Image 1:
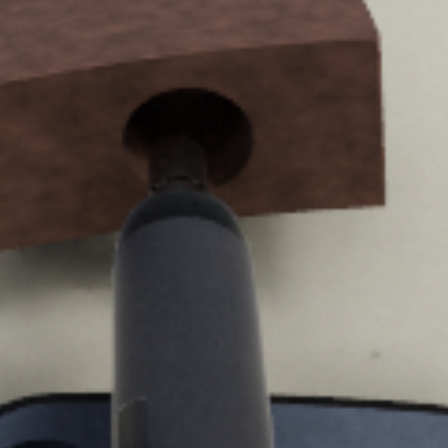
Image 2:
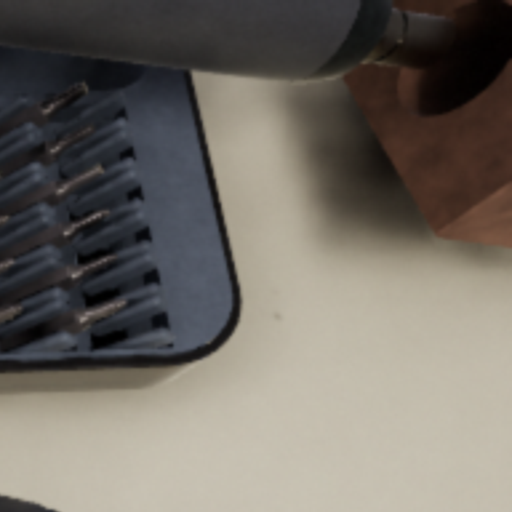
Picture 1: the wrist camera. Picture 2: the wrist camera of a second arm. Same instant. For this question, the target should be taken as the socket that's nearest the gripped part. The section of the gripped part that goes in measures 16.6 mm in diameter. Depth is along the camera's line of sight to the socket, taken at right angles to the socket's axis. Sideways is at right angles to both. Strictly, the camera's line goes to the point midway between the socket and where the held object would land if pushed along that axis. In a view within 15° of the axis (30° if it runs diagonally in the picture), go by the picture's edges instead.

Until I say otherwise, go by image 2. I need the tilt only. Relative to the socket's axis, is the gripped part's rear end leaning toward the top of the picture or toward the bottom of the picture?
down

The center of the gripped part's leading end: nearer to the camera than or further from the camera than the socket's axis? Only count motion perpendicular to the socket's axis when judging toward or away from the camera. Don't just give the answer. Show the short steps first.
Image 2: leading end at (433, 44), socket at (454, 59)
Image 1: leading end at (176, 156), socket at (188, 141)
Let g be the gap along the axis, d the offset away from image 2's camera, and s the offset downward in image 2
s ≈ -1.5 mm
In image 2 it looks 4.0 mm out along the axis: 0.64 g + 0.77 d = 4.0
In image 1 it looks -1.8 mm across the axis (right is positive): -0.87 d + 0.5 s = -1.8
Solving: g = 4.8 mm, d = 1.2 mm
So: further

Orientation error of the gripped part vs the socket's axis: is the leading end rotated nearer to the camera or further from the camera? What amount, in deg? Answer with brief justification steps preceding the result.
If it were straight, the gripped part would be seen about 41° from end-on
It's seen about 43° from end-on
Its rear end leans 43 - 41 = 2° further from the camera, so its leading end points nearer to the camera
So: 2 degrees nearer

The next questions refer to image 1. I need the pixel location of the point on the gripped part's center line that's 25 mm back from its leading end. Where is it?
(183, 270)

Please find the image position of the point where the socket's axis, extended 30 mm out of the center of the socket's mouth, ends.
(201, 266)

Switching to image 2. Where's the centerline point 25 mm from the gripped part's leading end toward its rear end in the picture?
(309, 26)

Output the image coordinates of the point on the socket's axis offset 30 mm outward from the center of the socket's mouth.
(316, 32)

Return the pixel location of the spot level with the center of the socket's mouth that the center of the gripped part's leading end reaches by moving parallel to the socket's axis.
(454, 48)

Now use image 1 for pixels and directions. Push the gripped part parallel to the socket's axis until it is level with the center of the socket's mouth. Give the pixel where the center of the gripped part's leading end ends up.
(174, 139)
